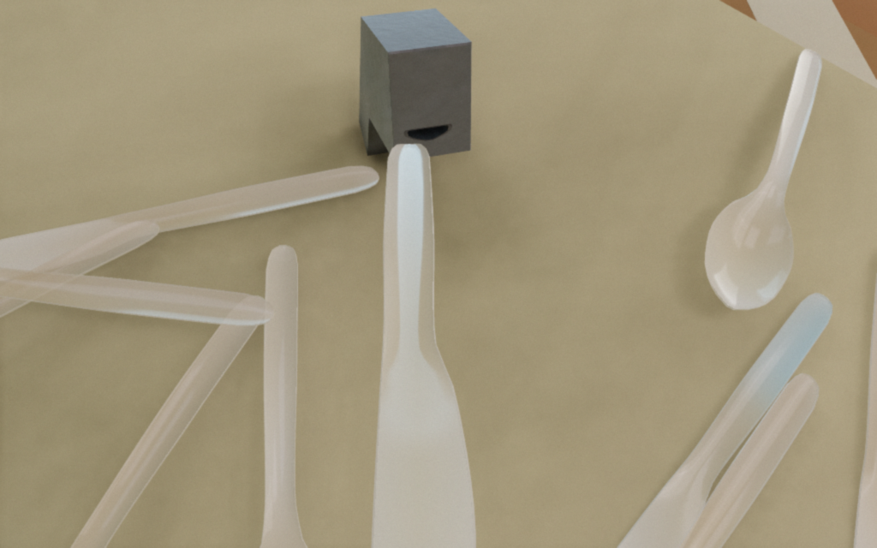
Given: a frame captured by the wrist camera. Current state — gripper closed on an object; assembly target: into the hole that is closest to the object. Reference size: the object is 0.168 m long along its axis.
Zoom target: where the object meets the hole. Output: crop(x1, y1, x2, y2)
crop(290, 50, 510, 270)
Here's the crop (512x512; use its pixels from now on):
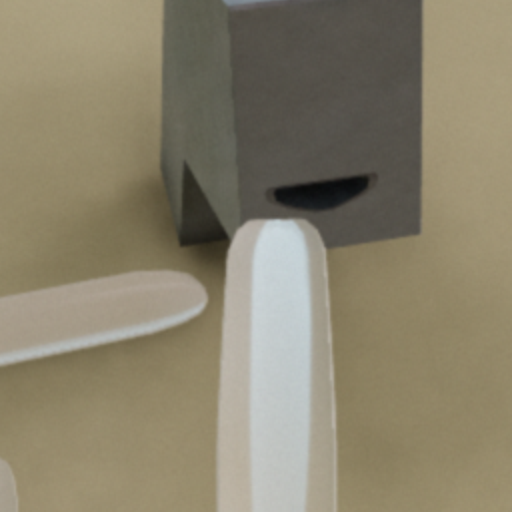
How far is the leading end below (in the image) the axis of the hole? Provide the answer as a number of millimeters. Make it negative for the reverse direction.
-2.4
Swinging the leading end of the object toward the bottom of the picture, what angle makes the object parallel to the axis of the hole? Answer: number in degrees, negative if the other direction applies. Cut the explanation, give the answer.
1
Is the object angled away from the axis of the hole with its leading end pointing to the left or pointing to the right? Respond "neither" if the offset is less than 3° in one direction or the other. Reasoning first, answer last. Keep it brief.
Leading end at (276, 220)
50 mm back along its center line: (281, 446)
If it were straight, that would be at (405, 425)
The difference has a component of 121.5 px to the left
At about 9.52 px/mm, that's 121.5 / 9.52 = 12.8 mm
Its back end leans asin(12.8 / 50) = 15° that way, so its leading end points to the right
So: right
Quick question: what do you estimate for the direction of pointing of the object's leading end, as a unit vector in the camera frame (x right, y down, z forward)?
[-0.04, -0.60, 0.80]
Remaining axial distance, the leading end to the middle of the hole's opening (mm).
10.3 mm
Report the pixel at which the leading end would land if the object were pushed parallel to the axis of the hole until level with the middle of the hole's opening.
(255, 187)
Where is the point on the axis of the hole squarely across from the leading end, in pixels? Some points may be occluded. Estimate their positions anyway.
(345, 228)
